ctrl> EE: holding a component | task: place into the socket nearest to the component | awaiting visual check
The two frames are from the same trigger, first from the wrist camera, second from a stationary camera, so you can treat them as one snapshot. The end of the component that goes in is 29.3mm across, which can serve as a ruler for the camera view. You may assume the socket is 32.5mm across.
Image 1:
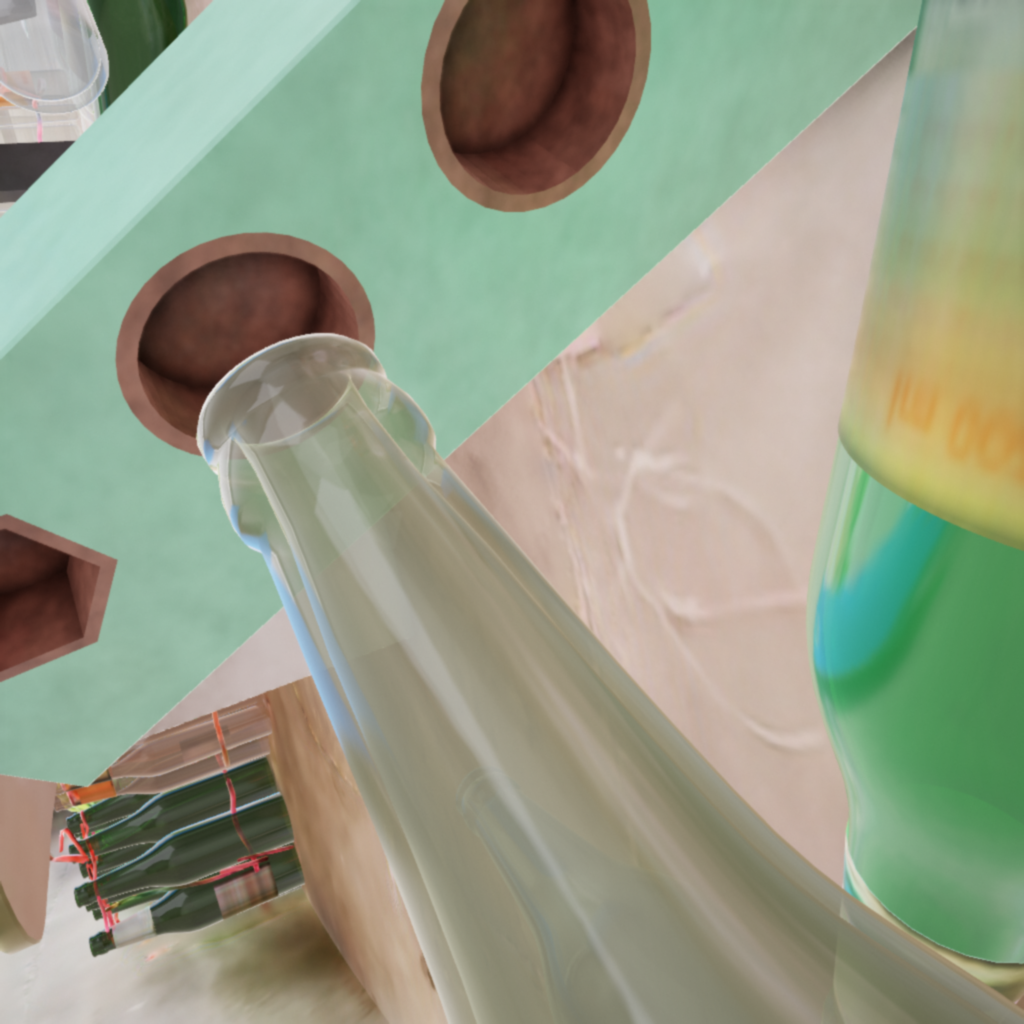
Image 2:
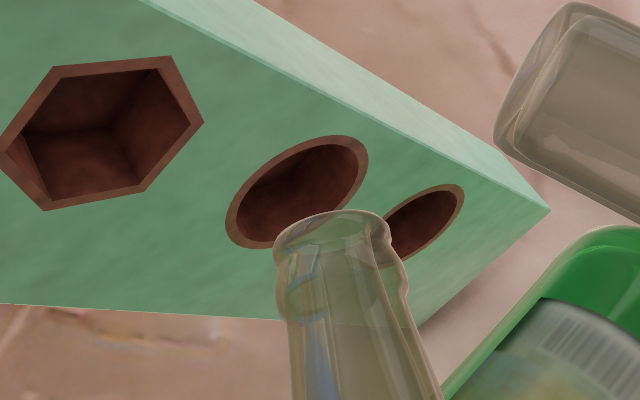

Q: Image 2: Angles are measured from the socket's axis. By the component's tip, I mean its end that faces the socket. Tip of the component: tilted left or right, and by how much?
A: Right by 19.8°

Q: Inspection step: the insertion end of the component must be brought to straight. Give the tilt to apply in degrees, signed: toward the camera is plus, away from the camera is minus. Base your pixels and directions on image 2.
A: -2.4°

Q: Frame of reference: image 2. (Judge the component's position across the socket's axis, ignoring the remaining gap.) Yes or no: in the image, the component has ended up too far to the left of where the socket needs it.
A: No

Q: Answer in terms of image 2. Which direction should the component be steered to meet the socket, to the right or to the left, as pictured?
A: It should be steered to the left.

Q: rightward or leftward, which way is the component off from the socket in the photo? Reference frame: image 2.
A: rightward

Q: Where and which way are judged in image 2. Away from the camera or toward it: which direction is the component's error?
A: Away from the camera.

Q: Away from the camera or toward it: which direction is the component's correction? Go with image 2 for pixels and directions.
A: Toward the camera.
